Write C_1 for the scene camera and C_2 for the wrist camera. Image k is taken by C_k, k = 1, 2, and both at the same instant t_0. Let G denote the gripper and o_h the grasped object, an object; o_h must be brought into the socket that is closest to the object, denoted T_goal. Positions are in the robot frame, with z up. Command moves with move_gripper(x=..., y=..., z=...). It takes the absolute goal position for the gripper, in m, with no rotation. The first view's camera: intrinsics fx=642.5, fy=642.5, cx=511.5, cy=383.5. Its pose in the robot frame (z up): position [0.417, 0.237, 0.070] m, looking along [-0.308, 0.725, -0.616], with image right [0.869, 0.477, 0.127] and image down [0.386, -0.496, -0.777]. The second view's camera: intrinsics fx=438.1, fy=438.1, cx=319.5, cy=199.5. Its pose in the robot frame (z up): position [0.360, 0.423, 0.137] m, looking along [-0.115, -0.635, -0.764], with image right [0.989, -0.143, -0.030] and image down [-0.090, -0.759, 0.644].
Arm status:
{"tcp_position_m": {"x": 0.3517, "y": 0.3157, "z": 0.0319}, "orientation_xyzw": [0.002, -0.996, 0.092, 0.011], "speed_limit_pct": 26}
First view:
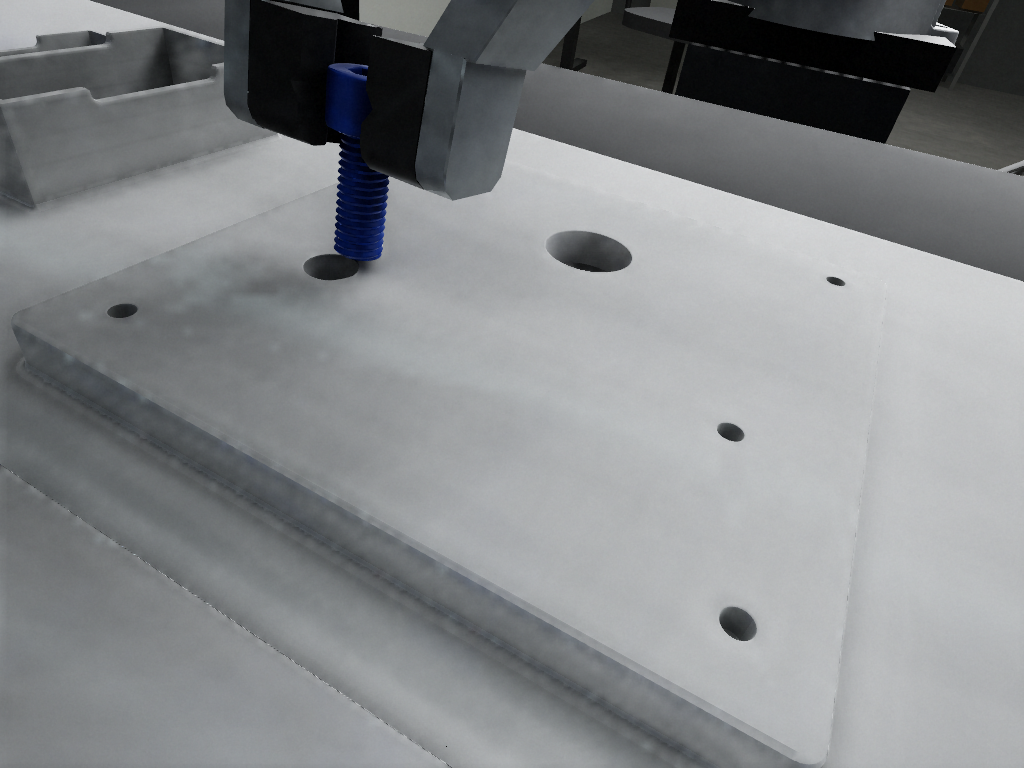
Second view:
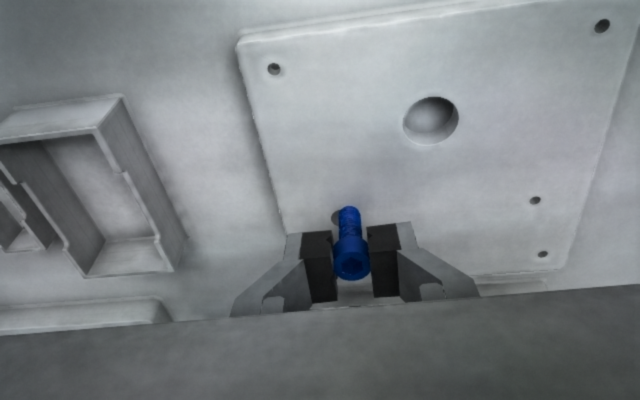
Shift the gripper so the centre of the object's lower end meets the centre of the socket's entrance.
move_gripper(x=0.3489, y=0.3120, z=0.0296)
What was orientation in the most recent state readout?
[0.002, -0.996, 0.092, 0.011]
